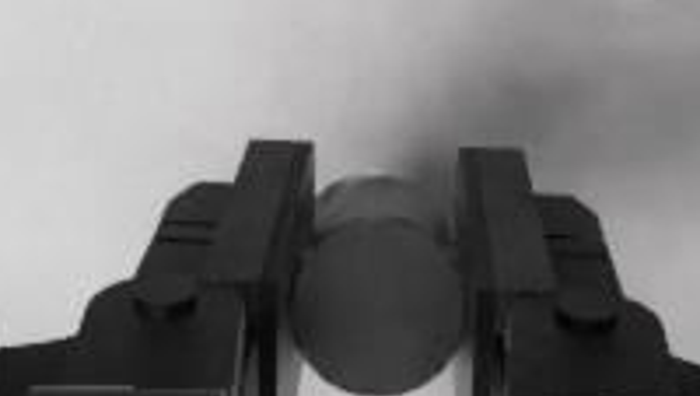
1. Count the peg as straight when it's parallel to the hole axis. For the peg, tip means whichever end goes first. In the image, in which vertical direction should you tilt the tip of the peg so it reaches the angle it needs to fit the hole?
Down
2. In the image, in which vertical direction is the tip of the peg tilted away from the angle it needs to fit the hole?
Up
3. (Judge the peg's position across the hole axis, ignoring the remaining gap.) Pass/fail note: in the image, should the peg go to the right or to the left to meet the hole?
To the left
